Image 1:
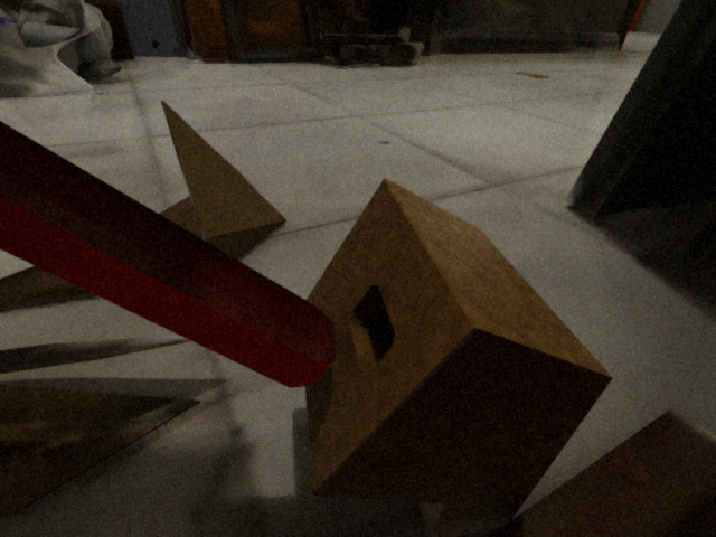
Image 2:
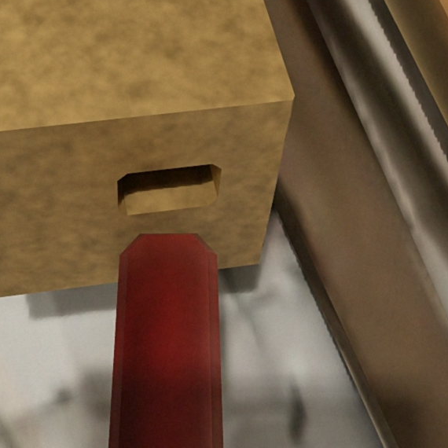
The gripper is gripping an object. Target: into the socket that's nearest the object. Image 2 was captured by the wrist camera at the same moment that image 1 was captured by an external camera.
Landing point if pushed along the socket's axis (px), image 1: (342, 360)
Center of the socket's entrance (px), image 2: (169, 190)
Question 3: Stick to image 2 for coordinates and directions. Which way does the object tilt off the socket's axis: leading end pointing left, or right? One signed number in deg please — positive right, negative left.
10
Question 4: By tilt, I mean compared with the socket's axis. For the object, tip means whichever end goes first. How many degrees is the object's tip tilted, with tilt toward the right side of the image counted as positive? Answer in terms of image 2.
10°
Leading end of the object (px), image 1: (324, 356)
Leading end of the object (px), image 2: (169, 248)
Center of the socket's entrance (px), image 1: (369, 327)
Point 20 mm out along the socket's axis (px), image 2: (185, 270)
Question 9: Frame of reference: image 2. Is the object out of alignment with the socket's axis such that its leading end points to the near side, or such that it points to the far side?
Far side
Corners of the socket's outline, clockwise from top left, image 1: (375, 279), (397, 340), (362, 381), (347, 317)
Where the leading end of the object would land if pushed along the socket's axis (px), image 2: (165, 227)
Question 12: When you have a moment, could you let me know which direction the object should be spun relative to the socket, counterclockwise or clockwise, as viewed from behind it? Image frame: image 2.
Clockwise
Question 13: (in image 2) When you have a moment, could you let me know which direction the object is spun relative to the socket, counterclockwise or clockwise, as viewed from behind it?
Counterclockwise
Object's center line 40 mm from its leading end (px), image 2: (165, 408)
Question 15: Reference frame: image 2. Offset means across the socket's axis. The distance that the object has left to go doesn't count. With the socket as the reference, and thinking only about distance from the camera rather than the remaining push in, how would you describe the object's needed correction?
Closer to the camera
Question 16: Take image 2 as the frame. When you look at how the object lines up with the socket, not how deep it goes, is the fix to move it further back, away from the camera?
No
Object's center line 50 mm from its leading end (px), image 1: (138, 255)
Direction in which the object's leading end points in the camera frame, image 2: [0.01, -0.73, 0.68]
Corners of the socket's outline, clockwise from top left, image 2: (117, 174), (222, 162), (217, 204), (118, 216)
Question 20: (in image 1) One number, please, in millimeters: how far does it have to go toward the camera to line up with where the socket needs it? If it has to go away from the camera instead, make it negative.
+9.6 mm
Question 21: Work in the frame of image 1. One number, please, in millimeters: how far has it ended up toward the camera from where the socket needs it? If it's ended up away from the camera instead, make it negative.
-9.6 mm
